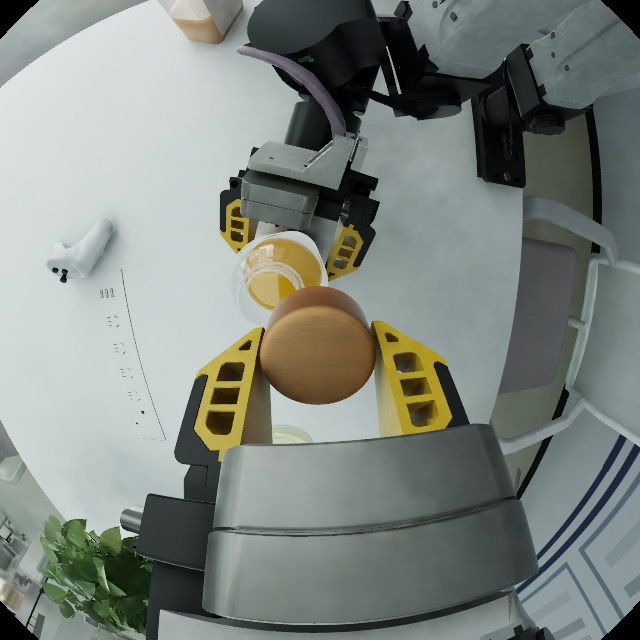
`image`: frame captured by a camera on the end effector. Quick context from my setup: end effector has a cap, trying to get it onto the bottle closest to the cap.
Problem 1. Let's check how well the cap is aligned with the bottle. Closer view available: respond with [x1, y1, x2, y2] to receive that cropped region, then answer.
[170, 190, 450, 470]
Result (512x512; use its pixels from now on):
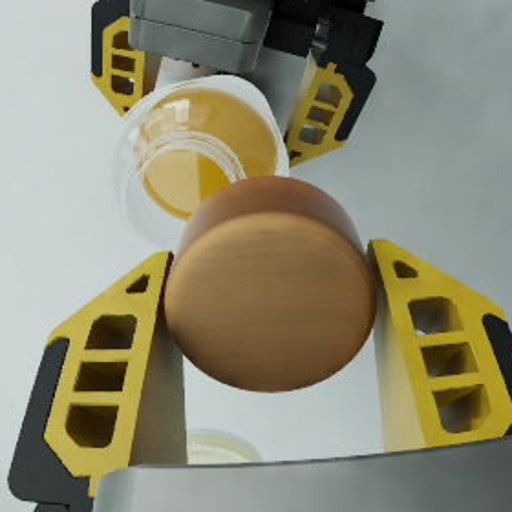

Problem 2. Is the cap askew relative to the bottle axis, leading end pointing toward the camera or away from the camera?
Toward

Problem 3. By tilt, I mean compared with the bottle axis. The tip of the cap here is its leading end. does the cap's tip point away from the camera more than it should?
no

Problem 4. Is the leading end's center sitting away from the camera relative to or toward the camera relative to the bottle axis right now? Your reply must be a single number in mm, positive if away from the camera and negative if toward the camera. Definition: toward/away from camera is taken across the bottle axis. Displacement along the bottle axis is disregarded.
9

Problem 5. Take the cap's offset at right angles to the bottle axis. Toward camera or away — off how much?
9 mm away from the camera.
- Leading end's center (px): [269, 260]
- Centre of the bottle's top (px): [180, 203]
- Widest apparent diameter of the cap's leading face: 182 px
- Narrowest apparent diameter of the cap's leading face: 160 px
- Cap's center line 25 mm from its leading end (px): [271, 312]
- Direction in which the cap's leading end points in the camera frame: [-0.02, -0.44, 0.90]
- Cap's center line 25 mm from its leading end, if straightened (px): [272, 299]
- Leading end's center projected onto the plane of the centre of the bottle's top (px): [268, 249]
